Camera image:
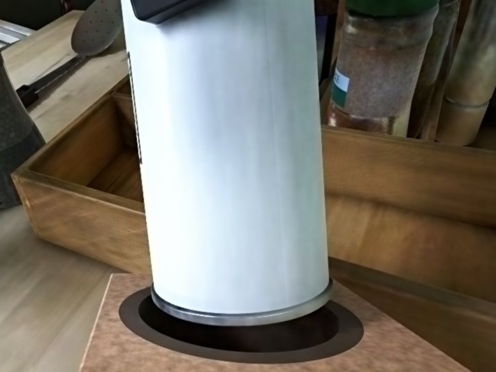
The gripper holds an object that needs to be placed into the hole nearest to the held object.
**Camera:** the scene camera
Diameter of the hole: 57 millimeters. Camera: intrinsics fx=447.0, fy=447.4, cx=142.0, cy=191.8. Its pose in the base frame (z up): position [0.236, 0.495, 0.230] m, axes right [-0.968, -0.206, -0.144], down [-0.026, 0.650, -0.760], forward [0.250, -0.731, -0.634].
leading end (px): (238, 286)
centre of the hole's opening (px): (234, 310)
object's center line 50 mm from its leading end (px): (223, 115)
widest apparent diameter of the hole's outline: 202 px
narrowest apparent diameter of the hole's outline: 67 px
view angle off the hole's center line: 71°
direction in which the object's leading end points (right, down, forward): [0.11, 0.98, 0.15]
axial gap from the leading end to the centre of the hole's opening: 7.1 mm
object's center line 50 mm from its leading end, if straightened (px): (242, 114)
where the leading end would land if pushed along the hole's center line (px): (238, 310)
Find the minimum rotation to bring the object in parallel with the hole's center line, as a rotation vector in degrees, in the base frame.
[6, -5, -3]
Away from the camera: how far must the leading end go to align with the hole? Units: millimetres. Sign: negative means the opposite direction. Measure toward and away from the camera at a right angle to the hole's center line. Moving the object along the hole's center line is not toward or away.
-0.2
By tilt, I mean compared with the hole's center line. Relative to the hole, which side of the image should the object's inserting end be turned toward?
Left
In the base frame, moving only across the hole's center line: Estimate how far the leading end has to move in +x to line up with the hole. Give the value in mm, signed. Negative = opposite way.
+0.9
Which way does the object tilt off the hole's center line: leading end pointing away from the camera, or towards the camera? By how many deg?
away, 5°
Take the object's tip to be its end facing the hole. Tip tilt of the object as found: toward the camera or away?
As found, the tip is tilted 5° away from the camera.
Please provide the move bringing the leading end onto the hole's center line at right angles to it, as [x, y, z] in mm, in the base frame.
[0.9, 0.2, 0.1]
